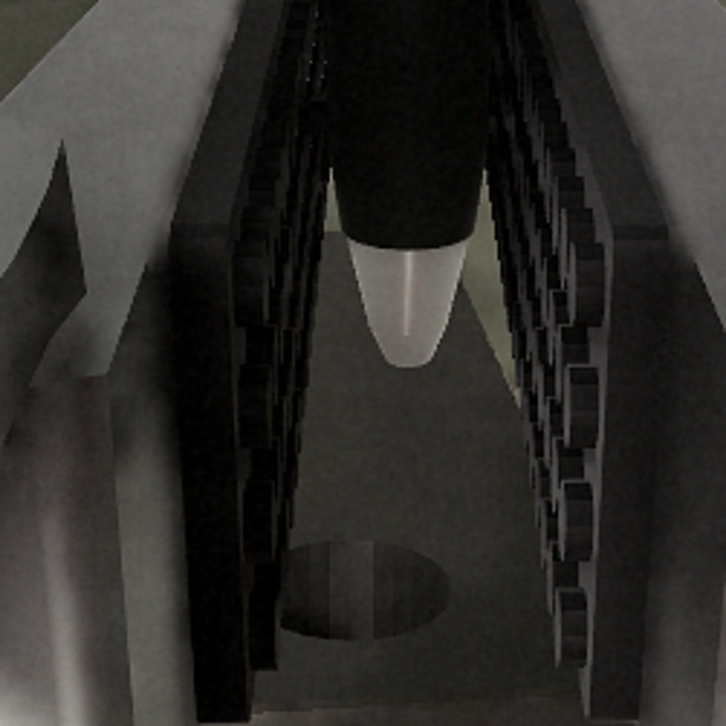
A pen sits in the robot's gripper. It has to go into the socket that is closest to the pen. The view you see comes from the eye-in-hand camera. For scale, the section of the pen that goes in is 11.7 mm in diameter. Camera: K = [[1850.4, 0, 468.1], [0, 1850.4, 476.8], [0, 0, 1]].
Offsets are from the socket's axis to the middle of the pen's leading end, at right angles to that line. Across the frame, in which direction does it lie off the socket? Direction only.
right
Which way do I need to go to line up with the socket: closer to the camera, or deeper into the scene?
Deeper into the scene.
